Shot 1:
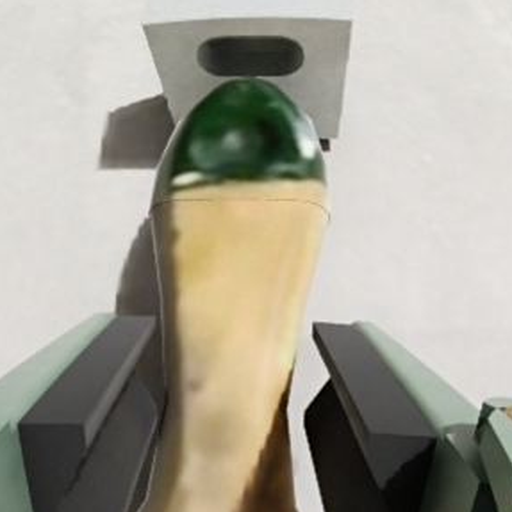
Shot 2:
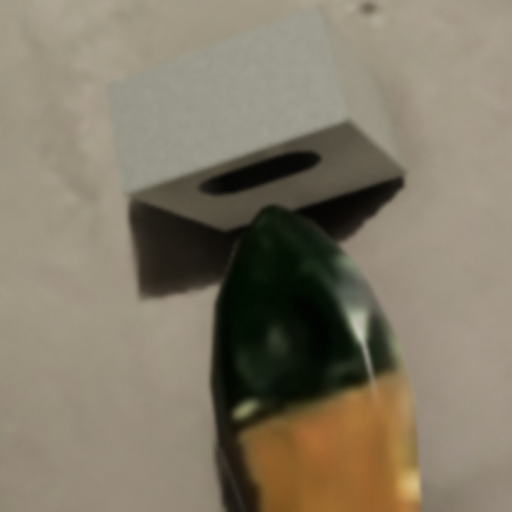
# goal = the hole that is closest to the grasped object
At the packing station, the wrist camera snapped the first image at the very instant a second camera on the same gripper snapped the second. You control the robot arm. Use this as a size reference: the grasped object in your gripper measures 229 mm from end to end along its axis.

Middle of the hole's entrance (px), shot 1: (250,56)
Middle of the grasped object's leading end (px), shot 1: (249,81)
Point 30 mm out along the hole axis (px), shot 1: (243,145)
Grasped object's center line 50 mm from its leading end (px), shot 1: (236,253)
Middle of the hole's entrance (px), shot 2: (259,174)
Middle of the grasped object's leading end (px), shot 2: (270,207)
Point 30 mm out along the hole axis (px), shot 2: (292,325)
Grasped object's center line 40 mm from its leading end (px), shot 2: (315,419)
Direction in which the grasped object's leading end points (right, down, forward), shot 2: [-0.20, -0.89, 0.42]
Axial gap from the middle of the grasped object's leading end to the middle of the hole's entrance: 6.6 mm
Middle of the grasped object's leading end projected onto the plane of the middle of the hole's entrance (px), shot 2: (263,176)
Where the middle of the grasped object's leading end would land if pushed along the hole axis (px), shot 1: (250,63)
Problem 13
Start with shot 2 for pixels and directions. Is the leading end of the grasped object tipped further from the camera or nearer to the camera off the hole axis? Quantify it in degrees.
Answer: Further, 1°
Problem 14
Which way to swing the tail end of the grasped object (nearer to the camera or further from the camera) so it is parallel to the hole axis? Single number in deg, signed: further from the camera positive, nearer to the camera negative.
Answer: 1
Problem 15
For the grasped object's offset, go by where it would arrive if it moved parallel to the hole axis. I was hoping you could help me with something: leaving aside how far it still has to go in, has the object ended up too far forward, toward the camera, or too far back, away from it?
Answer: back
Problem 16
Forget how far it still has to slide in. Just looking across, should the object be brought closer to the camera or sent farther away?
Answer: closer
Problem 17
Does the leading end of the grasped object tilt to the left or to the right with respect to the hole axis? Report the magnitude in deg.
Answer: 0°
